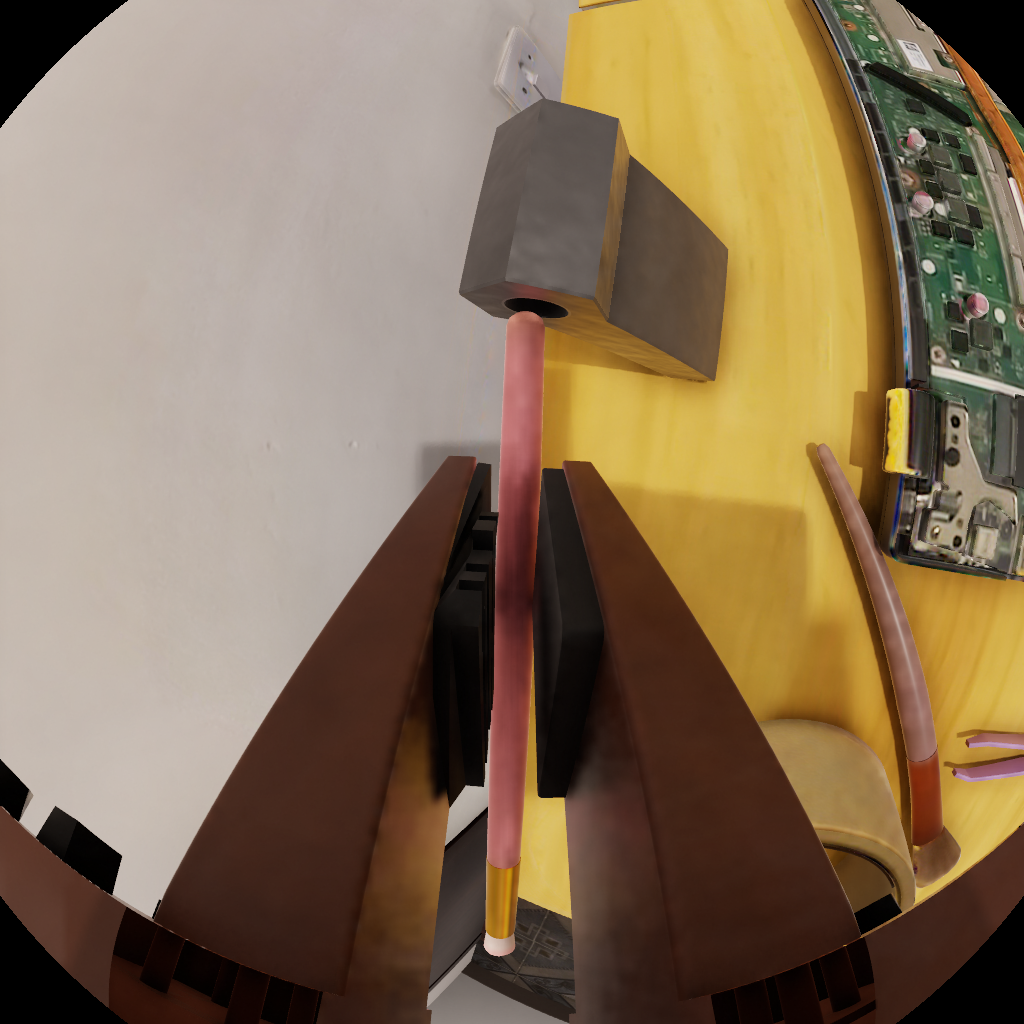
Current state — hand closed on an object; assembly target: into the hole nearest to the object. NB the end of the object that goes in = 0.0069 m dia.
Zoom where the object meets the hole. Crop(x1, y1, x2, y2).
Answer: crop(430, 240, 650, 460)
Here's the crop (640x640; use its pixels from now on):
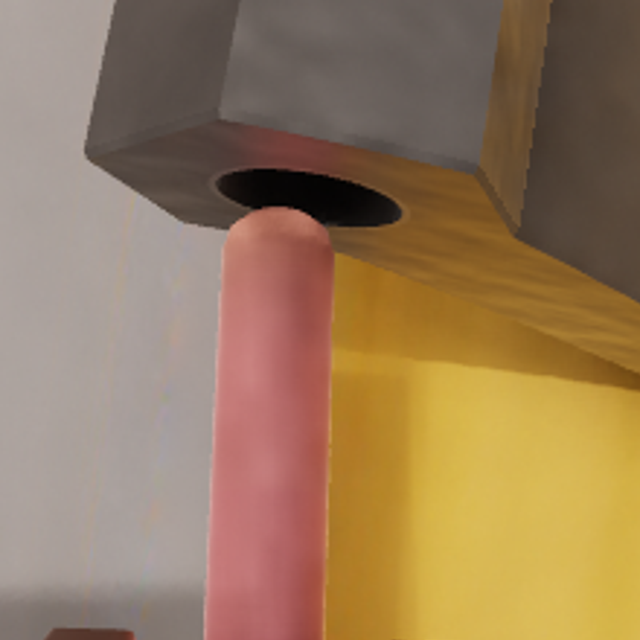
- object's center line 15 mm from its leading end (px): [271, 448]
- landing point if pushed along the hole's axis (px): [283, 195]
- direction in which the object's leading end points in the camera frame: [0.04, -1.00, -0.04]
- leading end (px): [279, 215]
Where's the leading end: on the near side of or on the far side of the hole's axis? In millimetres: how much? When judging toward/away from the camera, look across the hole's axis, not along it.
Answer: 0.0 mm
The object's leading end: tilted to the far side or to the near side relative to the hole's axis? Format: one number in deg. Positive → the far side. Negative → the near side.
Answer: 9
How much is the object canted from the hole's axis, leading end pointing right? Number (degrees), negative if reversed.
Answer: -7
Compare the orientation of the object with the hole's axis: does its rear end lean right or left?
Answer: right
